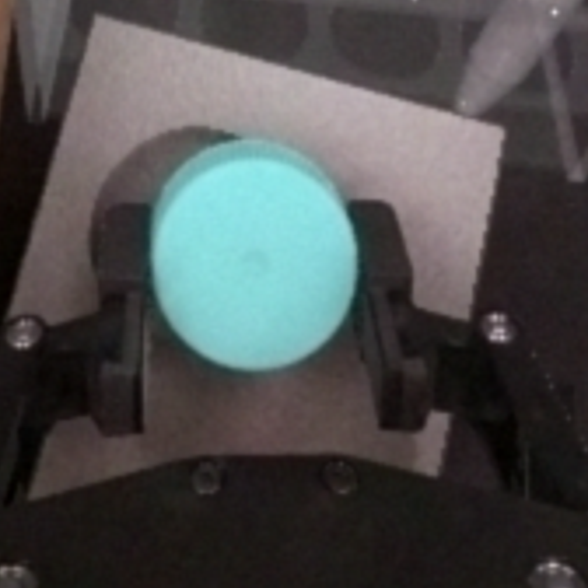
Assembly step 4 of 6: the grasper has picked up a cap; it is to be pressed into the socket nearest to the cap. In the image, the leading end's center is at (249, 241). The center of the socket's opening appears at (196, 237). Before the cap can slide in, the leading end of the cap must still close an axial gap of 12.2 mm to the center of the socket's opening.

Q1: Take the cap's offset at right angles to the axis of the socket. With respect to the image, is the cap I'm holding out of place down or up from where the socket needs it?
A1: up
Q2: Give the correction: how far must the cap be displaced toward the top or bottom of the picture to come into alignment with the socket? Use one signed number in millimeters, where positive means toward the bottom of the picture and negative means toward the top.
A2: +1.1 mm
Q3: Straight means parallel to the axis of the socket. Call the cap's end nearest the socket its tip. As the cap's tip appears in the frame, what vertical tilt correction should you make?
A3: Tip tilted down
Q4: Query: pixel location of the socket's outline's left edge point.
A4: (88, 237)
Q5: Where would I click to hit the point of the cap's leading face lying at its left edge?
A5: (149, 241)
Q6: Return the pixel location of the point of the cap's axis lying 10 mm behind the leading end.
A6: (253, 259)
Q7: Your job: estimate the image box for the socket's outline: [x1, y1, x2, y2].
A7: [89, 126, 302, 353]
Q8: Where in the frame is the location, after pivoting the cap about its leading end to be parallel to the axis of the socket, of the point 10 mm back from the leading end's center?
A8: (254, 251)
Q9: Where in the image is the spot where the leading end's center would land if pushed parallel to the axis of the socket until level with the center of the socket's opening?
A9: (243, 231)
